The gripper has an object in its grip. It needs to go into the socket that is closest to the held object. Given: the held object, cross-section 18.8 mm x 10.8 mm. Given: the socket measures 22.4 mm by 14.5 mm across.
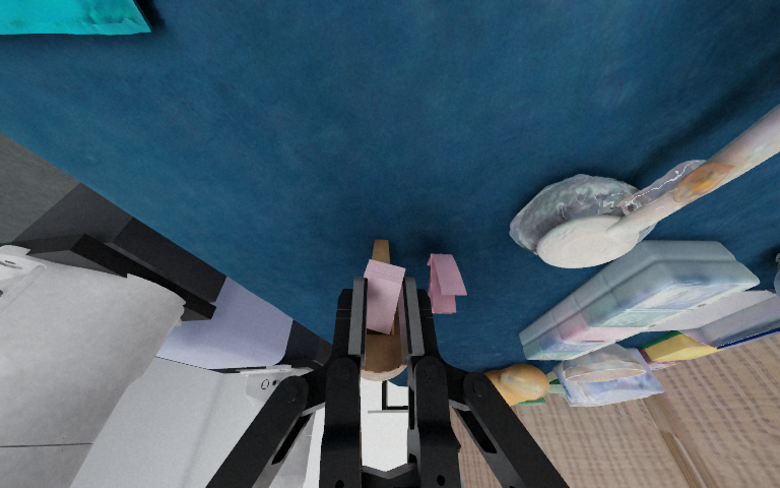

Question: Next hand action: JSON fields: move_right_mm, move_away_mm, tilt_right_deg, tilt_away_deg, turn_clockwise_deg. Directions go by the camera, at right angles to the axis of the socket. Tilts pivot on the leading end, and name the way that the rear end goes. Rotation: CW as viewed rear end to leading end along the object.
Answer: {"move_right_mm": -0.1, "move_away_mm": -0.3, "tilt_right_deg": 0, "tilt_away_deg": 1, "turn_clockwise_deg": -14}
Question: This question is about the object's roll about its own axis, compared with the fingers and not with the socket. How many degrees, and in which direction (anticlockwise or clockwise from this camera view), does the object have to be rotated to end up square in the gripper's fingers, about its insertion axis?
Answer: 16°, anticlockwise
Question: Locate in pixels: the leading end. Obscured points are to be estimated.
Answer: (379, 324)
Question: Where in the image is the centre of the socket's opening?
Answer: (379, 324)
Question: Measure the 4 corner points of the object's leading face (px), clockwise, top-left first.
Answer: (369, 313), (393, 320), (389, 334), (364, 327)
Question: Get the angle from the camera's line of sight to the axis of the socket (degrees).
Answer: 19°
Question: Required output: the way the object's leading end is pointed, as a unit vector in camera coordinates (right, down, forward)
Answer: [-0.07, 0.59, 0.80]
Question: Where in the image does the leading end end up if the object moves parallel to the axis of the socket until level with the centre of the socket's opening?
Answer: (379, 324)
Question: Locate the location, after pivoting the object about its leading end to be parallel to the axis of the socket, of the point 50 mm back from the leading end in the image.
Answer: (381, 293)
